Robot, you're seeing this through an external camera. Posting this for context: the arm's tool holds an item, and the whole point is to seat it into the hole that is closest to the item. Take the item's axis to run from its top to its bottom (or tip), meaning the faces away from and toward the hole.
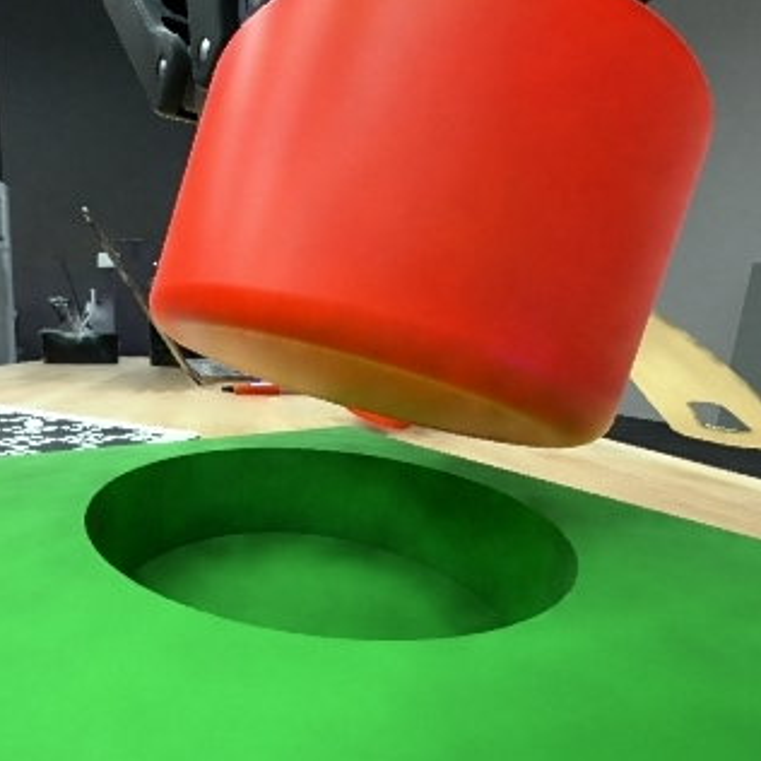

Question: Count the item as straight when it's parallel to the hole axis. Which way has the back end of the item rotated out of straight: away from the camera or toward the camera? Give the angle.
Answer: Away from the camera, 13°
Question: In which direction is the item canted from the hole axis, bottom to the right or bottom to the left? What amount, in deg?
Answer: 14° left
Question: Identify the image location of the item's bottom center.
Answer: (342, 390)
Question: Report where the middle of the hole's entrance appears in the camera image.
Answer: (308, 499)
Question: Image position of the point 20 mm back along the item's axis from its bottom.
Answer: (385, 261)
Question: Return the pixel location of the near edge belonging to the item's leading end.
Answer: (376, 354)
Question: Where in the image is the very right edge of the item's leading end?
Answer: (563, 456)
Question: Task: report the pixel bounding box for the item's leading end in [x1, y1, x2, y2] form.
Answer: [149, 313, 594, 455]
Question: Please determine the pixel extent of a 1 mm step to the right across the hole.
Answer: 6.6
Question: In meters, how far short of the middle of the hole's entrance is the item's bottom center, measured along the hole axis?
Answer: 0.0168 m
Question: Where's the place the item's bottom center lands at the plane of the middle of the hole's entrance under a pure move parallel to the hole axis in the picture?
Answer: (335, 497)
